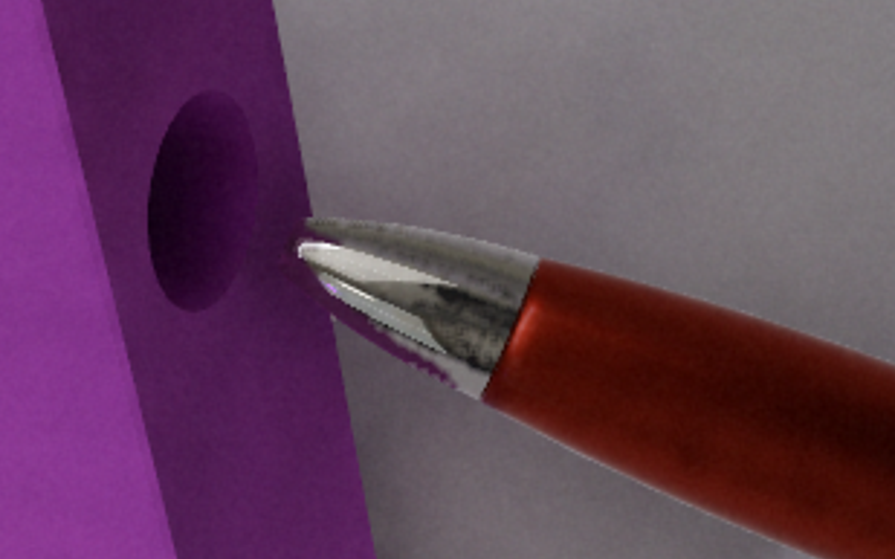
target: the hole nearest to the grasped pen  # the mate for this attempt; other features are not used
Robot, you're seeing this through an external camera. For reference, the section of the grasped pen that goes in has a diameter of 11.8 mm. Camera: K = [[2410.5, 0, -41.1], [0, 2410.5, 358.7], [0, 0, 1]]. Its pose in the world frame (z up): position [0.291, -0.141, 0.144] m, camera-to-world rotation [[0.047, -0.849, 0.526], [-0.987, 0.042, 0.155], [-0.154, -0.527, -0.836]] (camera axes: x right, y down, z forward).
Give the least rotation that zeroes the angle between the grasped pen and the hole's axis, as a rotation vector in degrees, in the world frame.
[-26, 10, -2]
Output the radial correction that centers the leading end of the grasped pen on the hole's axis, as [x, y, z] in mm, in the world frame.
[-1.2, 2.3, 6.0]
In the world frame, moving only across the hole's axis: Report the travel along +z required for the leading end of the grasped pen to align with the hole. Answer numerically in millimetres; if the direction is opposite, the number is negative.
6.0
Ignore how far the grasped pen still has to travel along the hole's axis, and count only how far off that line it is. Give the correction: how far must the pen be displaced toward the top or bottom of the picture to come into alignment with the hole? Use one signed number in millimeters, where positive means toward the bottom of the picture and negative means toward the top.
-2.0 mm
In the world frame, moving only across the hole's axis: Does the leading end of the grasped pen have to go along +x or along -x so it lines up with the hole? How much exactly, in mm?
-x, 1.2 mm
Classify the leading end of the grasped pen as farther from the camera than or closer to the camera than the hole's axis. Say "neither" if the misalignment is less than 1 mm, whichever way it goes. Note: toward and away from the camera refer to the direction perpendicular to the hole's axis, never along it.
Farther
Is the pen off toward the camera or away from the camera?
away from the camera
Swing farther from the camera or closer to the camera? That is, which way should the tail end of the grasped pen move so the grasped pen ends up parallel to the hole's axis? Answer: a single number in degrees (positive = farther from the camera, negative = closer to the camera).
-24
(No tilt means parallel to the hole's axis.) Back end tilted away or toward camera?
away
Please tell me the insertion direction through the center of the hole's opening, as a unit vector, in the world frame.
[0.37, 0.89, -0.27]
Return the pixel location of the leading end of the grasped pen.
(286, 243)
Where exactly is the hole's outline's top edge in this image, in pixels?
(218, 89)
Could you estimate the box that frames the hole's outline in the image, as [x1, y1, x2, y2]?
[147, 89, 257, 311]
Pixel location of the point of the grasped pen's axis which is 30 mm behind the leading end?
(733, 418)
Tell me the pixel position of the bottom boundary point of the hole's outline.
(191, 312)
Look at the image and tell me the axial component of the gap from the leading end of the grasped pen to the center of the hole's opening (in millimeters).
2.9 mm
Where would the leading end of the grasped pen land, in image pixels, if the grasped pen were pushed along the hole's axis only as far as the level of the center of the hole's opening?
(246, 238)
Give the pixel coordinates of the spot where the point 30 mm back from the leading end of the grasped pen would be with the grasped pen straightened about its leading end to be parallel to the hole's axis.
(751, 299)
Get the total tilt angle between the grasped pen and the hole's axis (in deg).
28°
